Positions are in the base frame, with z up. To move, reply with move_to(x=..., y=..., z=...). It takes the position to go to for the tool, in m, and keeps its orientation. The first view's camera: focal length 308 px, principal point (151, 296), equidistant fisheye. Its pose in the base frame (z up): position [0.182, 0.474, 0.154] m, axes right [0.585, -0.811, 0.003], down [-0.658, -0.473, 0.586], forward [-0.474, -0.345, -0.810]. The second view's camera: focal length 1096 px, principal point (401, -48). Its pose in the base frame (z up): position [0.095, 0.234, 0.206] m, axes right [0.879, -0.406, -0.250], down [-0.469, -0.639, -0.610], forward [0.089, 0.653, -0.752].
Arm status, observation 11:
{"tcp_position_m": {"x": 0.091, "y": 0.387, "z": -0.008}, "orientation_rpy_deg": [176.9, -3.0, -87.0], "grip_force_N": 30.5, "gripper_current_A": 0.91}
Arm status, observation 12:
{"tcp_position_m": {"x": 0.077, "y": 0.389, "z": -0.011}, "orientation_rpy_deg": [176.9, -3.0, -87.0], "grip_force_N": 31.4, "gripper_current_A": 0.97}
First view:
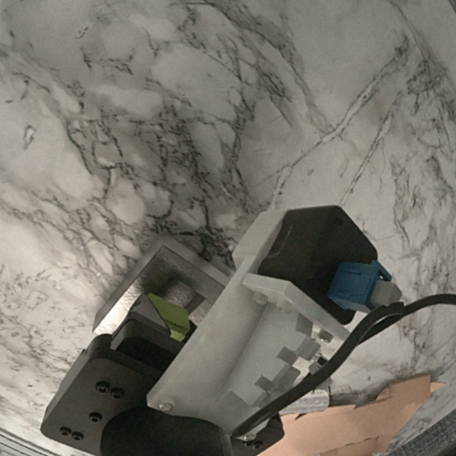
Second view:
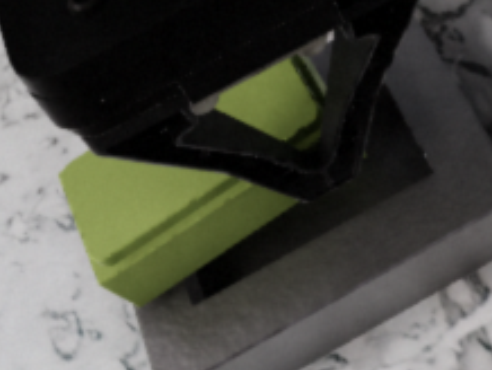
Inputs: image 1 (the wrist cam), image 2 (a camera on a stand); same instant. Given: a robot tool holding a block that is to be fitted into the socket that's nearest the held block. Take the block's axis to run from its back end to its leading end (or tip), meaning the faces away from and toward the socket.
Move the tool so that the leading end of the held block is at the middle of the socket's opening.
move_to(x=0.090, y=0.383, z=-0.017)
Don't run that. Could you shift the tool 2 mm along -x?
move_to(x=0.075, y=0.389, z=-0.011)
